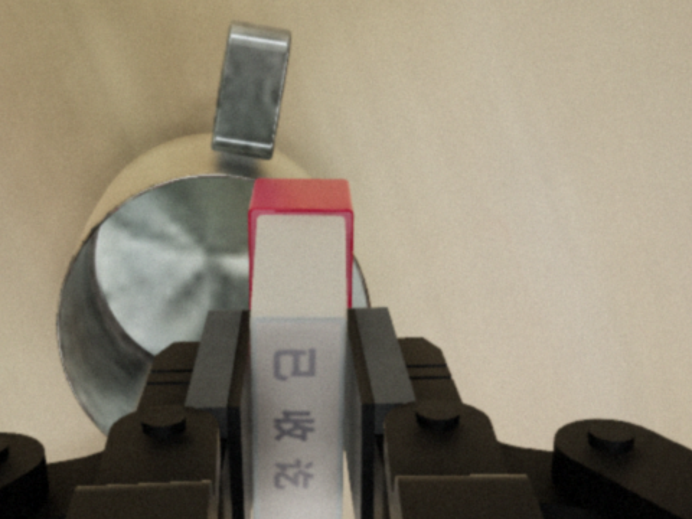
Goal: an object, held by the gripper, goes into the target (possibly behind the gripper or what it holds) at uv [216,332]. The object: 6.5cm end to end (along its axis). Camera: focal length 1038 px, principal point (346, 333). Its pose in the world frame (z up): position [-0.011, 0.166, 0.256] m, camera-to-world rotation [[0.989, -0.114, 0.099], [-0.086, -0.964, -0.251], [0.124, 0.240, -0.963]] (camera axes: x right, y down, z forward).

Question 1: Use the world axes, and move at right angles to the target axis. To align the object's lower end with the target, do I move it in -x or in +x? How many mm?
-x, 18 mm
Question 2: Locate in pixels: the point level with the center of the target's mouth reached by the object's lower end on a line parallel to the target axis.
(300, 271)
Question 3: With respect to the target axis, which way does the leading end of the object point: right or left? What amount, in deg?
Right, 5°
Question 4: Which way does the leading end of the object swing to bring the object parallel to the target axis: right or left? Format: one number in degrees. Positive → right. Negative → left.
-5
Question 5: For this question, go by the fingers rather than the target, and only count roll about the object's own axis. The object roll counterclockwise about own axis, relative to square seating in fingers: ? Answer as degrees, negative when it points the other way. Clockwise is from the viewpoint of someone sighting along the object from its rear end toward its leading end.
-1
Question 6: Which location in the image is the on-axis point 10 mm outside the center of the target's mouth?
(217, 344)
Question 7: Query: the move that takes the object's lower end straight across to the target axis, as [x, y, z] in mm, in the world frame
[-17.6, -10.3, 0.0]
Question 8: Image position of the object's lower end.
(301, 274)
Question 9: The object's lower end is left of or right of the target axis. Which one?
Right
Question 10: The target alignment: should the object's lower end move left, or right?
Left
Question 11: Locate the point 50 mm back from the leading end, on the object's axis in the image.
(299, 383)
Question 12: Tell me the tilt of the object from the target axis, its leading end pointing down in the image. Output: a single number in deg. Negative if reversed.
-8
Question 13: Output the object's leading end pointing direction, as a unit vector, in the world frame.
[0.10, 0.13, -0.99]
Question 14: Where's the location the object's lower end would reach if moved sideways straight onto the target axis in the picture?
(216, 336)
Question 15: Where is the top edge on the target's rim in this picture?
(212, 177)
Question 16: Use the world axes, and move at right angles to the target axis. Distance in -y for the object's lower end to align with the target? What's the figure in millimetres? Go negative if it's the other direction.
10
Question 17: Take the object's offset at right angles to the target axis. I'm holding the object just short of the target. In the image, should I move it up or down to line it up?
down
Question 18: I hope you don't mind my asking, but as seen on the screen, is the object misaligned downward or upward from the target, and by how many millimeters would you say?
Upward, 12 mm
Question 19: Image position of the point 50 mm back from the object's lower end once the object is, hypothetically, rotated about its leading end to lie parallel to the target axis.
(329, 337)
